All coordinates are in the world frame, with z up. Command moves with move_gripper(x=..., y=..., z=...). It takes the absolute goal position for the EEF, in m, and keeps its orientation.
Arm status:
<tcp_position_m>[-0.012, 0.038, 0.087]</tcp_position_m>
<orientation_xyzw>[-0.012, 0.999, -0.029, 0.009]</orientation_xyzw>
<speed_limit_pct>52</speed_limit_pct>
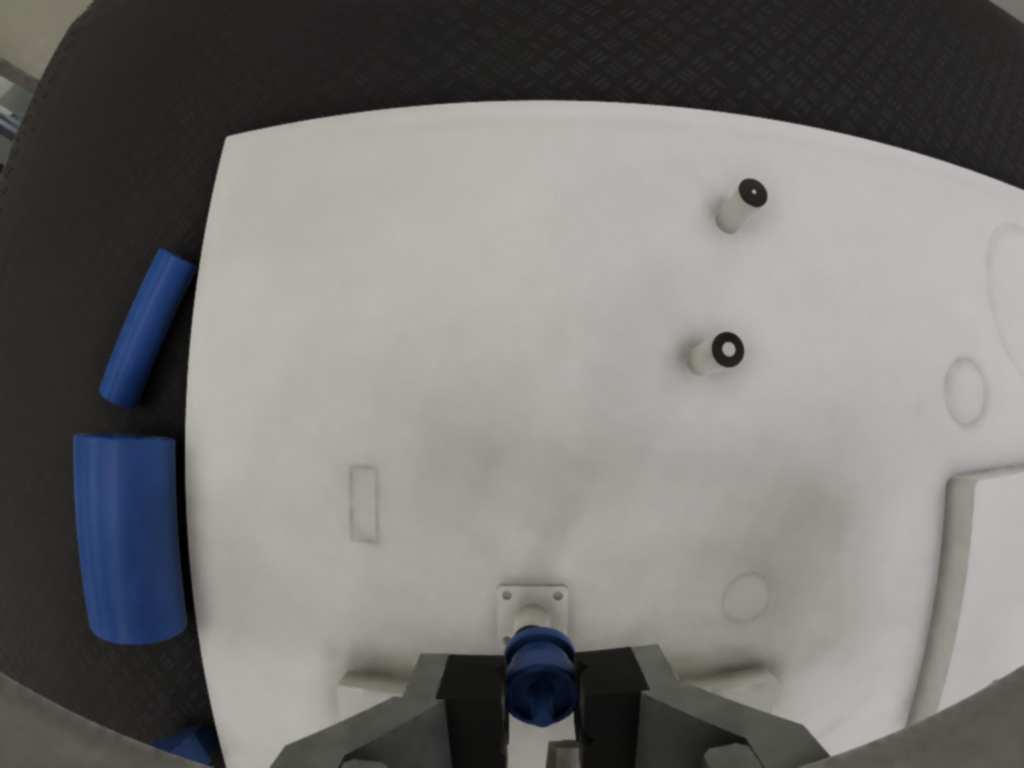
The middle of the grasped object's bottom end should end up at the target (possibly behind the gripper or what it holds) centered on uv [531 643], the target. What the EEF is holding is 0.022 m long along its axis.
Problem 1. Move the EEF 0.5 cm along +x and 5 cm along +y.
move_gripper(x=-0.007, y=0.088, z=0.087)
